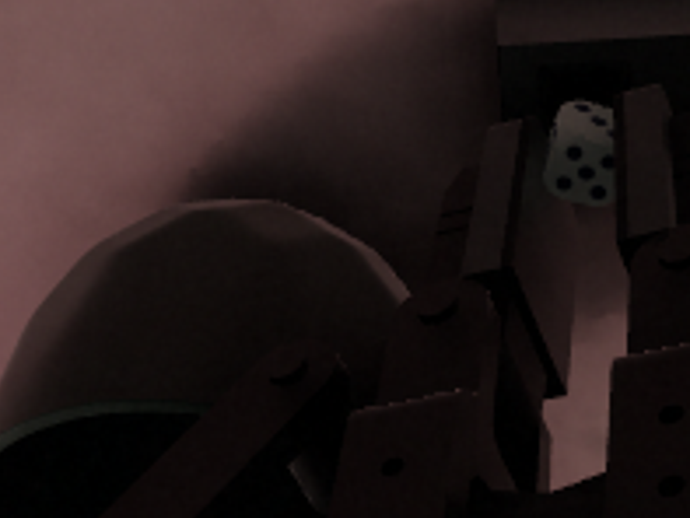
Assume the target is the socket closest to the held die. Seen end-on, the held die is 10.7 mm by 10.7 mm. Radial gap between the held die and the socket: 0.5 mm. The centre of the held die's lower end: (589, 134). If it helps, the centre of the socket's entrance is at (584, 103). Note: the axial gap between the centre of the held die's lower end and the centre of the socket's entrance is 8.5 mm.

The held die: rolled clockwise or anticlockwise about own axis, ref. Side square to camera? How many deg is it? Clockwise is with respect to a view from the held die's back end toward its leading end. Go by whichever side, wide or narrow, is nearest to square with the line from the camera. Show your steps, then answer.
Across its leading end, its midline runs from (553, 124) to (624, 144)
Square to the camera, that would run from (551, 131) to (626, 136)
So it's rolled about 13° clockwise
So: 13 deg clockwise

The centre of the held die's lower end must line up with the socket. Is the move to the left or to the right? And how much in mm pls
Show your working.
Leading end at (589, 134), socket at (584, 103)
Gap along the axis ≈ 8.5 mm
Pushed straight in, it lands at (584, 104)
Its miss has a component of 0.6 px to the left
Scale that way ≈ 6.74 px/mm
Offset = 0.6 / 6.74 = 0.1 mm
So: 0.1 mm right

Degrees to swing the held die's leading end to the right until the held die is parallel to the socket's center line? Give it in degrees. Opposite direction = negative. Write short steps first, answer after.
Leading end at (589, 134)
10 mm back along its center line: (586, 170)
If it were straight, that would be at (594, 171)
The difference has a component of 7.9 px to the left
At about 7.32 px/mm, that's 7.9 / 7.32 = 1.1 mm
Its back end leans asin(1.1 / 10) = 6° that way, so its leading end points to the right
So: -6

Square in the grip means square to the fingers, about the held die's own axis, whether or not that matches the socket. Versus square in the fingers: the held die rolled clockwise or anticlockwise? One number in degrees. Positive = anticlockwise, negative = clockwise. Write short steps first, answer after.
Across its leading end, its midline runs from (553, 124) to (624, 144)
Square in the fingers, that would run from (553, 143) to (624, 125)
So it's rolled about 33° clockwise
So: -33

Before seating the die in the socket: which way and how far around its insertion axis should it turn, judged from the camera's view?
counterclockwise 18°
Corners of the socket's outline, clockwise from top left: (544, 71), (623, 66), (624, 134), (547, 139)
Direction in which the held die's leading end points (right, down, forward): [0.09, -0.42, 0.90]
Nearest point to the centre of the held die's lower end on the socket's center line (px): (589, 132)
